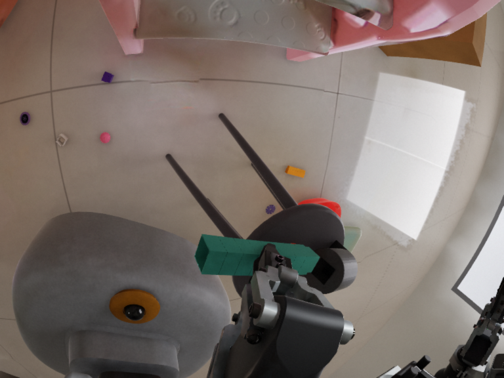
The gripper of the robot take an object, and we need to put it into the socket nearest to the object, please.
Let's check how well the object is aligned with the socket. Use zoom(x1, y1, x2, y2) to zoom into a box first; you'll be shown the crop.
zoom(250, 220, 350, 320)
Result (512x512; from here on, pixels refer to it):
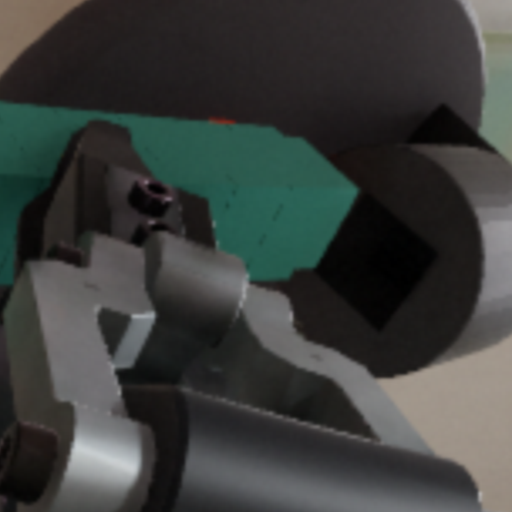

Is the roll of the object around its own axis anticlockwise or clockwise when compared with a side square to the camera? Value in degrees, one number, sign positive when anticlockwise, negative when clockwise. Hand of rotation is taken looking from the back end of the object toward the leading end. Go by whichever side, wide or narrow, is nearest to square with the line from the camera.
-34.7

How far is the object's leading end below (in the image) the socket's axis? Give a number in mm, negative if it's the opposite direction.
-13.0

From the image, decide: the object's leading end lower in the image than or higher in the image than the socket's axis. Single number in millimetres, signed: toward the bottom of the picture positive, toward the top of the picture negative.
-13.0

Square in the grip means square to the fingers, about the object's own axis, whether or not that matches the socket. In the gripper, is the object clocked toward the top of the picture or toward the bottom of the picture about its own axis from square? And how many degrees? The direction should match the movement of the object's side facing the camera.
0.8 degrees up

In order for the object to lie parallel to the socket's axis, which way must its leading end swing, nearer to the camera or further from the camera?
further

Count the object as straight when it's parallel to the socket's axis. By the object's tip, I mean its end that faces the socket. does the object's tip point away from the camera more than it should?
no

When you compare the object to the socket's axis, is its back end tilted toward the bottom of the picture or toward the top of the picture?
up

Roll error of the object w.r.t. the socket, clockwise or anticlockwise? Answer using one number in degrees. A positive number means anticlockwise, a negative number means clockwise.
+2.7

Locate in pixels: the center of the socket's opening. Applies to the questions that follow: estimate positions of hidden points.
(373, 261)

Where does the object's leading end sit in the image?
(308, 202)

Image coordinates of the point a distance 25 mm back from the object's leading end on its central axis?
(213, 200)

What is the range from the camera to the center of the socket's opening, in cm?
26.0 cm

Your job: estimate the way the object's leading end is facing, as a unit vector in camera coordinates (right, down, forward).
[0.82, 0.21, 0.53]

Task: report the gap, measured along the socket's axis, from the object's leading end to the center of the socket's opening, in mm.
26.0

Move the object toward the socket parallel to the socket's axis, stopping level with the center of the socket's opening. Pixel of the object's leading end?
(372, 200)

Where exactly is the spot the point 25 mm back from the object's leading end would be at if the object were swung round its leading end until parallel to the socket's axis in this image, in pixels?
(234, 204)

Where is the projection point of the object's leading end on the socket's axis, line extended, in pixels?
(308, 269)
